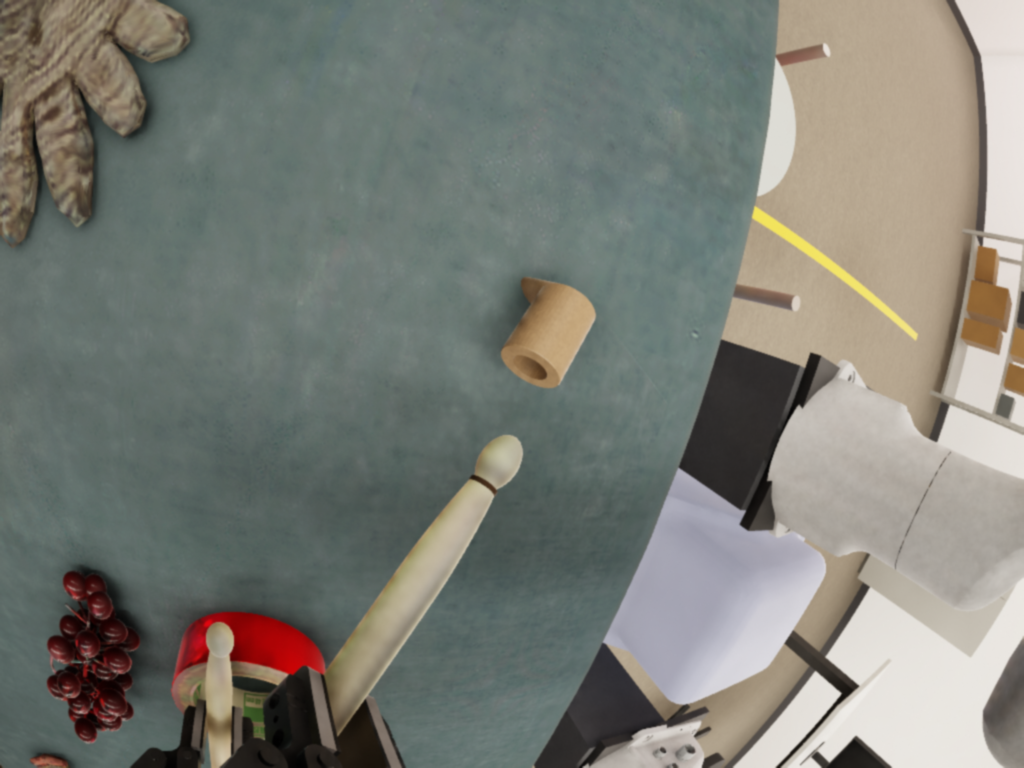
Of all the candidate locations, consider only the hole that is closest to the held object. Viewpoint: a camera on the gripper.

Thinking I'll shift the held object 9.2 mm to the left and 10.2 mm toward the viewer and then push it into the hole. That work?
Not yet. That move goes the wrong way. Swing the held object's tail end 3 degrees to the right and 4 degrees away from the viewer, pivoting on its leading end. Move the held object 9.2 mm to the left and 10.2 mm away from the viewer. Then push it straight in.
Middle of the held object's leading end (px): [515, 437]
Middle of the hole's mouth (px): [529, 367]
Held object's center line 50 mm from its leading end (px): [440, 548]
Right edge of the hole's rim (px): [546, 377]
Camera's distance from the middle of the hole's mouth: 19.5 cm
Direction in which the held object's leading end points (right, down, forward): [0.52, -0.73, 0.44]
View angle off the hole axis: 64 degrees
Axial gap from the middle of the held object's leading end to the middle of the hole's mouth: 33.5 mm
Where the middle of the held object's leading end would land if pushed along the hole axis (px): [554, 369]
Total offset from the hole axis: 13.7 mm
